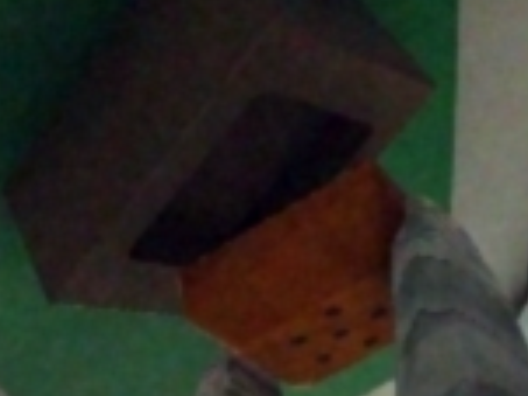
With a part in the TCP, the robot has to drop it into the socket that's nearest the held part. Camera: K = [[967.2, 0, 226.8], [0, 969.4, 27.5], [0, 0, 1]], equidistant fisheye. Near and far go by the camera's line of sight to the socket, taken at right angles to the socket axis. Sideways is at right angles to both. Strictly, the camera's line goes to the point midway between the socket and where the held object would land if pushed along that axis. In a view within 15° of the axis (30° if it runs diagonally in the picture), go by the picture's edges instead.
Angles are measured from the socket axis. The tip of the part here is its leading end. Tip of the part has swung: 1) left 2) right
2
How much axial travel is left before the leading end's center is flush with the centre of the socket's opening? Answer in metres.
0.015 m
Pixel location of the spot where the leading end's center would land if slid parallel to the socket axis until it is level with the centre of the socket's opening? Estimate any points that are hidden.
(277, 198)
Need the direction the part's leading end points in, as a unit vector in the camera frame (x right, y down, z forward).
[-0.19, -0.61, 0.77]
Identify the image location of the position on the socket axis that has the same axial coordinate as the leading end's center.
(291, 250)
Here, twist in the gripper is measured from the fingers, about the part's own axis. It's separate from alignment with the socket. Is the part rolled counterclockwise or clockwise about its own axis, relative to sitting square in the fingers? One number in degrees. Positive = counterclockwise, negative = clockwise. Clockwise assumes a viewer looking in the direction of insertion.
-14.9
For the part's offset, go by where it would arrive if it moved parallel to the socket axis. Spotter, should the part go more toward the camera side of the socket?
Yes
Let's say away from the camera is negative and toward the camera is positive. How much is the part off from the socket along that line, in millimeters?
-7 mm
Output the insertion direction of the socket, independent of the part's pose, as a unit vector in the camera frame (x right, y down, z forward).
[-0.44, -0.59, 0.67]
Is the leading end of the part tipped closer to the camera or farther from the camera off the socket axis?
Farther
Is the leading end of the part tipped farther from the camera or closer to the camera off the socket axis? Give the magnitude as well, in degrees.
8.4 deg farther
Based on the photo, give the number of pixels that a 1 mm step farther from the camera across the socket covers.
2.8
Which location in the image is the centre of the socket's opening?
(253, 192)
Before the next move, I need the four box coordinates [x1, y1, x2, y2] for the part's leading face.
[173, 152, 445, 336]
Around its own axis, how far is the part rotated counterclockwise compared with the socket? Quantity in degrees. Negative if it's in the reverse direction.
-16.6
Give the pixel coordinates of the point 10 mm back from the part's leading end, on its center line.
(328, 294)
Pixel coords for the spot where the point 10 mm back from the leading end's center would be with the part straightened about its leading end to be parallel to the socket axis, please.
(341, 292)
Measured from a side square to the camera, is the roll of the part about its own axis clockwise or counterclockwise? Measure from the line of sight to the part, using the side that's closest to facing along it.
Counterclockwise
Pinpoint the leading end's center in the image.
(315, 254)
